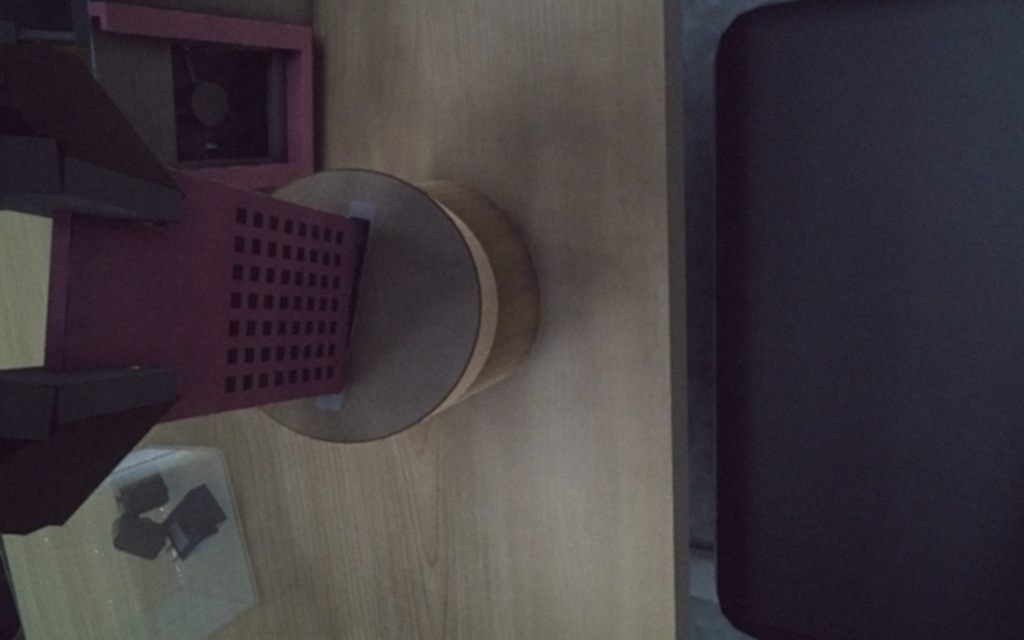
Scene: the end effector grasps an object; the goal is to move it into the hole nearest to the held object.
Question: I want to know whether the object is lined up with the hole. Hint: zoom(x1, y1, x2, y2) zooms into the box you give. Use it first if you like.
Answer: zoom(0, 30, 470, 500)
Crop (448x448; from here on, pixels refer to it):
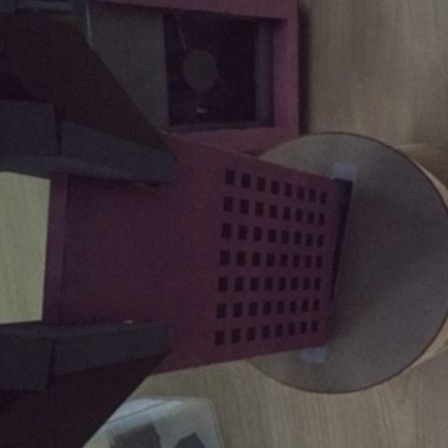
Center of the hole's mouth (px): (329, 262)
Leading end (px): (328, 262)
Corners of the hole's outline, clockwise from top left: (333, 177), (353, 180), (324, 348), (304, 344)
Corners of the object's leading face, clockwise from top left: (328, 182), (339, 182), (328, 342), (317, 341)
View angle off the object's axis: 29°
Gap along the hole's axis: 0.8 mm
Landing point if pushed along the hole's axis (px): (329, 262)
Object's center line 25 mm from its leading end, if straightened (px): (301, 260)
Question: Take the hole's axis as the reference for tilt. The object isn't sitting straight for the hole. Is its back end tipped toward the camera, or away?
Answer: Away
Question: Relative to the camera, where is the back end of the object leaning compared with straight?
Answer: Away from the camera
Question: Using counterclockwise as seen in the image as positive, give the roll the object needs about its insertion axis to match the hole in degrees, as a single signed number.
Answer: -6
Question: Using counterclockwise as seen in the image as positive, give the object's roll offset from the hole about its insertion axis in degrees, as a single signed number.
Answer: 6
